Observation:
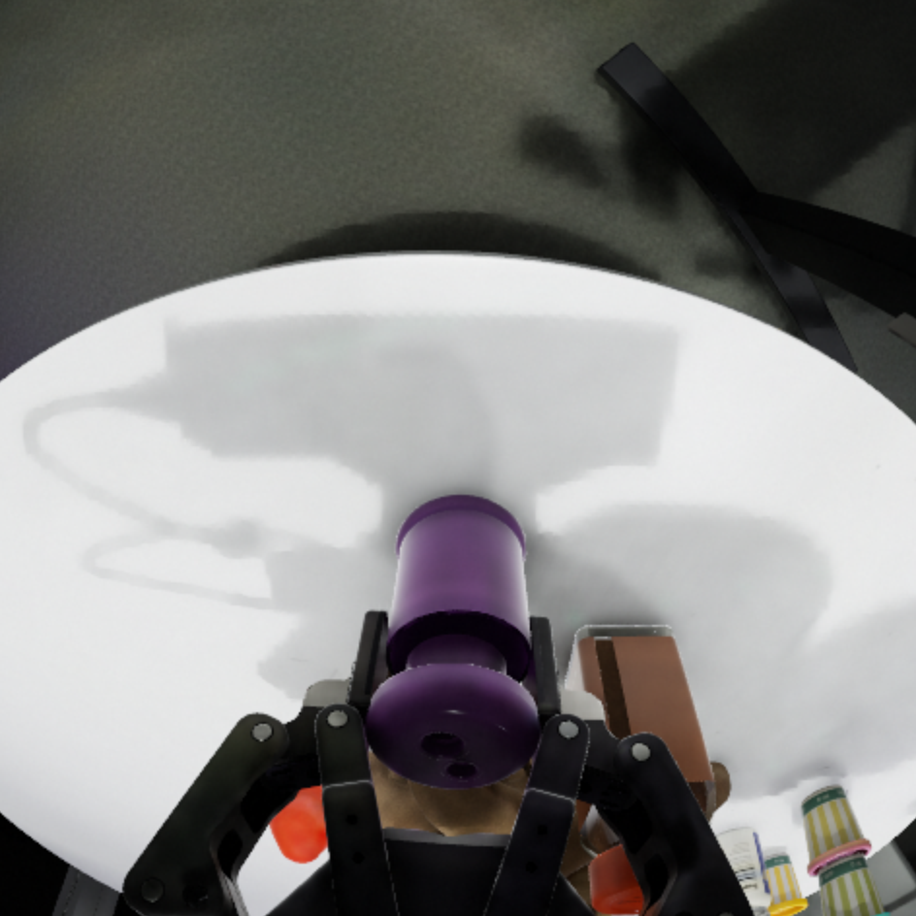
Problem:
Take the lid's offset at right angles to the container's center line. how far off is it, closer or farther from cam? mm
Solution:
farther, 2 mm
